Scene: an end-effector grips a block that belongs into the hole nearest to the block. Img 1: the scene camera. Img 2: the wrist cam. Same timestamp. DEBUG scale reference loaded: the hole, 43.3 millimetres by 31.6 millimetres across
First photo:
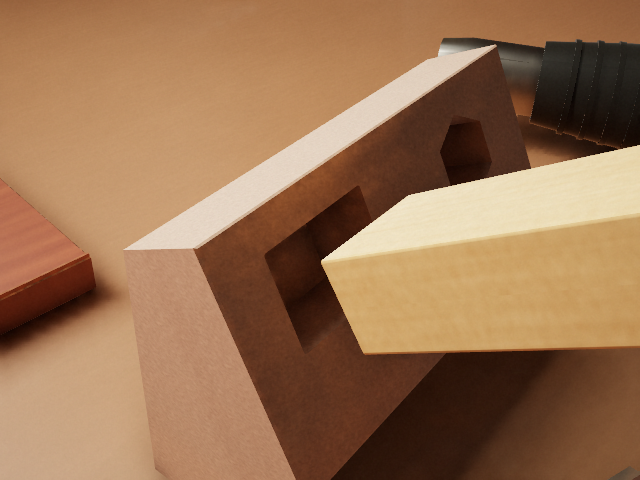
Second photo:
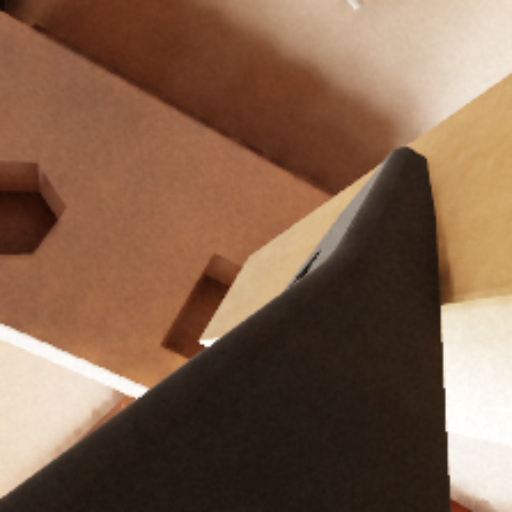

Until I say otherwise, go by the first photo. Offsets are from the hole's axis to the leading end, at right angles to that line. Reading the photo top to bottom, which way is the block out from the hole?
Toward the bottom
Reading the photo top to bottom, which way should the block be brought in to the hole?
Toward the top
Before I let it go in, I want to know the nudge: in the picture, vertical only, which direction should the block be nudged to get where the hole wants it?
Up
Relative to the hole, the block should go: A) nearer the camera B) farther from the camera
B
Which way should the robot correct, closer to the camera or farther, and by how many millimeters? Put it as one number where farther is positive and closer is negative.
+5 mm
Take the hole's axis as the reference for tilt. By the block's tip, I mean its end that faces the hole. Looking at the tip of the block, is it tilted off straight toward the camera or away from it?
Away
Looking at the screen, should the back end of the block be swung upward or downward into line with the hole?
downward
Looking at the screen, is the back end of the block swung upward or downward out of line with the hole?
upward
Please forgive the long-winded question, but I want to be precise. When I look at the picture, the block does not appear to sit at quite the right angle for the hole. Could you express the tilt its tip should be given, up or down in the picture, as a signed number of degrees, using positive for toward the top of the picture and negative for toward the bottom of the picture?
+6°
